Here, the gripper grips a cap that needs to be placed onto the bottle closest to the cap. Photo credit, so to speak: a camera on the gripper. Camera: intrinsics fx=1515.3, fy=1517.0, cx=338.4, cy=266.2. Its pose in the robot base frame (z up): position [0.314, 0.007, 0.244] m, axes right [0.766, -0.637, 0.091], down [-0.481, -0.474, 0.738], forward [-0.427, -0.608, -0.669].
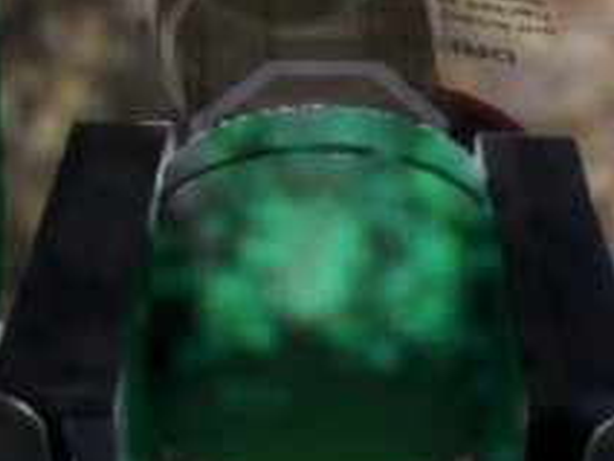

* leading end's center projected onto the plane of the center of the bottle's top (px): (318, 160)

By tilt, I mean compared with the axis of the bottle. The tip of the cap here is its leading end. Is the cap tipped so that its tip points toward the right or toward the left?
Its tip points toward the right.

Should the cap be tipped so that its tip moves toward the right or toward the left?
Its tip should move toward the left.
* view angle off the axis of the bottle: 44 degrees
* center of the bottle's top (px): (316, 160)
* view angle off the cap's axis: 57 degrees
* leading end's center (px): (324, 207)

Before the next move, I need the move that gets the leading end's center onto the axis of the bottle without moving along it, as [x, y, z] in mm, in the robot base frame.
[-0.1, 0.1, 0.0]
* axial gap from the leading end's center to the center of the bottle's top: 5.1 mm

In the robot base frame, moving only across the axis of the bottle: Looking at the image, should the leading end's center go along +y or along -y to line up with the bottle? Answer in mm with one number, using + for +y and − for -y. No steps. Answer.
0.1

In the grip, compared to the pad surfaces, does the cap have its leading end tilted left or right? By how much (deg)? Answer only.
0 degrees

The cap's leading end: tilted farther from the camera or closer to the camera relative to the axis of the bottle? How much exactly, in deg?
11 degrees closer

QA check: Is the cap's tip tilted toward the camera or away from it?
The tip is tilted 11° toward the camera.
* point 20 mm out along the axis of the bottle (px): (340, 364)
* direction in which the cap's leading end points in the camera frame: [0.01, -0.85, 0.52]

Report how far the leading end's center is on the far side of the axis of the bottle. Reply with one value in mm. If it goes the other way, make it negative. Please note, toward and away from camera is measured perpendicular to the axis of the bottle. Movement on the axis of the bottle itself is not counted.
0.0
